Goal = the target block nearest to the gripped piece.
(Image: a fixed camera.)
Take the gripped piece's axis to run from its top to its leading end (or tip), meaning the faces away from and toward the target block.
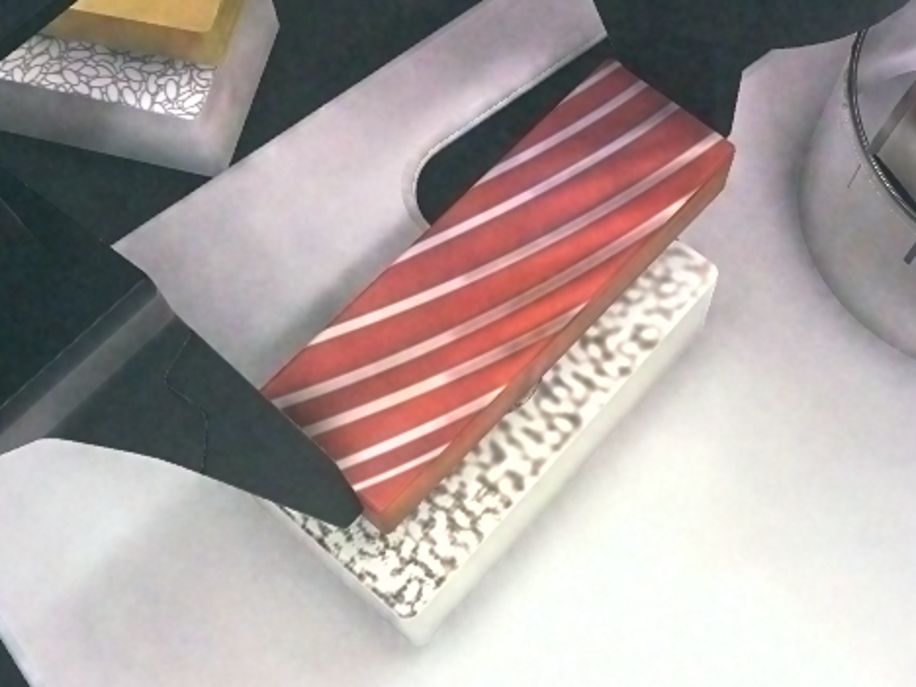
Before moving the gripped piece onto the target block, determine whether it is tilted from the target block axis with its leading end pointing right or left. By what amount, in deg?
1° right
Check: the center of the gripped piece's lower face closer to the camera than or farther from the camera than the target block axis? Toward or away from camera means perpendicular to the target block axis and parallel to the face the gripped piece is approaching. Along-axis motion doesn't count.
farther
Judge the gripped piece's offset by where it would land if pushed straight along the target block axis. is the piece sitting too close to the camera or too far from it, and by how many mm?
too far from the camera, 8.2 mm
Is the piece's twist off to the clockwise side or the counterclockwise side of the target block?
clockwise
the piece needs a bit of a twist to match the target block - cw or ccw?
ccw
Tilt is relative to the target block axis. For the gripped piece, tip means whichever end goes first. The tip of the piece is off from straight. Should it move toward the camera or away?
away
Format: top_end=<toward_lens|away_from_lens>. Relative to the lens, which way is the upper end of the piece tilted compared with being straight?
top_end=away_from_lens
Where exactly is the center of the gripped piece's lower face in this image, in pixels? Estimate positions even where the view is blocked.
(504, 302)
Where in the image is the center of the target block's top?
(477, 360)
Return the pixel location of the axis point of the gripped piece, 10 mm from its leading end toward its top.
(502, 271)
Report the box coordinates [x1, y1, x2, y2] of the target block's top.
[216, 132, 726, 630]
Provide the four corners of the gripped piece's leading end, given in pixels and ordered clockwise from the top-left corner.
(263, 427), (603, 98), (728, 185), (386, 542)
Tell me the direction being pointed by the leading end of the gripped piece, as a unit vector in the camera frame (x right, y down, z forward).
[0.06, 0.41, 0.91]
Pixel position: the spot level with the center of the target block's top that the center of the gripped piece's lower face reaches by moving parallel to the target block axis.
(504, 309)
